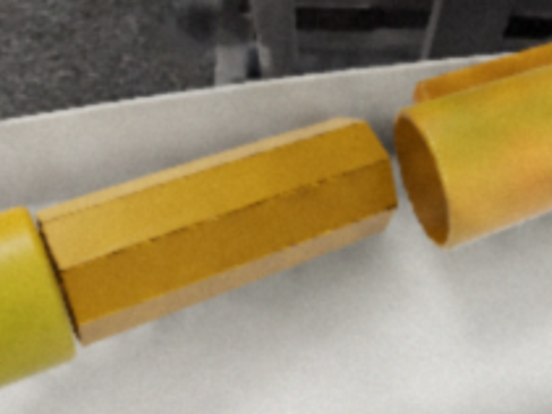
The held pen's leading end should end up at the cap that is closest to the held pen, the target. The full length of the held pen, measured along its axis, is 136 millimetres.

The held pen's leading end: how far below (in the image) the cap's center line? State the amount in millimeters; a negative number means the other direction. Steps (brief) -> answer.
Leading end at [362, 173], cap at [420, 181]
Gap along the axis ≈ 5.1 mm
Pushed straight in, it lands at [404, 160]
Its miss has a component of 25.6 px up in the image
Scale that way ≈ 8.93 px/mm
Offset = 25.6 / 8.93 = 2.9 mm
Final answer: -2.9
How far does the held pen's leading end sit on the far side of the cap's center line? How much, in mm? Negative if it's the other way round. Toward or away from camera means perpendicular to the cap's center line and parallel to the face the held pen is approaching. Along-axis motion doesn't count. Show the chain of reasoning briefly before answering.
Leading end at [362, 173], cap at [420, 181]
Gap along the axis ≈ 5.1 mm
Pushed straight in, it lands at [404, 160]
Its miss has a component of 9.4 px farther from the camera
Scale that way ≈ 2.31 px/mm
Offset = 9.4 / 2.31 = 4.1 mm
Final answer: 4.1
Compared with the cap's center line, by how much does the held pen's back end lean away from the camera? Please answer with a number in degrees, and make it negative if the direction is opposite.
-18
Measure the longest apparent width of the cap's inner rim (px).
134 px
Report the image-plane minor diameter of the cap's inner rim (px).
36 px
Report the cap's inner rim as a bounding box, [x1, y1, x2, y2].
[394, 116, 449, 244]
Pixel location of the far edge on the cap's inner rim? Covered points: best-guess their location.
[404, 185]
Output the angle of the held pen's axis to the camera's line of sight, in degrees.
61°
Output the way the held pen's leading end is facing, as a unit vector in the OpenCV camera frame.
[0.82, -0.30, 0.49]
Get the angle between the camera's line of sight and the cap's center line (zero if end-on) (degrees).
75°
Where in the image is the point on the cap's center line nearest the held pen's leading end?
[377, 196]
